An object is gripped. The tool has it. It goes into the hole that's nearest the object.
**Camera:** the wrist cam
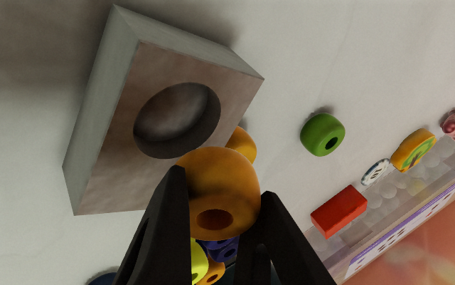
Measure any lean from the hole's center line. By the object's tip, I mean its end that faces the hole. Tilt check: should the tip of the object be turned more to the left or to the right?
left
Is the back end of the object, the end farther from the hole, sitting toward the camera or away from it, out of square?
Toward the camera
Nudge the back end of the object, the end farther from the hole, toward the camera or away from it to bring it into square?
Away from it
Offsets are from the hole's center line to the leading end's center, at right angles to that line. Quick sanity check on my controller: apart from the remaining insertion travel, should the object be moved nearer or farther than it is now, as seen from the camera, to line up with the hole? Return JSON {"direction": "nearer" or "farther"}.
{"direction": "nearer"}
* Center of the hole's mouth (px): [179, 123]
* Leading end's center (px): [212, 171]
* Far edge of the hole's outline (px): [196, 148]
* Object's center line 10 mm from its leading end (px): [213, 196]
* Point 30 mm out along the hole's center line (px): [219, 182]
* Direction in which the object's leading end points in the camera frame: [-0.06, -0.68, 0.73]
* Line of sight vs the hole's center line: 45°
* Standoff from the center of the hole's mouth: 21.8 mm
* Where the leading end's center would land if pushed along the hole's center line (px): [185, 131]
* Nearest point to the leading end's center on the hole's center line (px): [207, 164]
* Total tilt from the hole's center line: 26°
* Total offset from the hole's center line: 5.0 mm
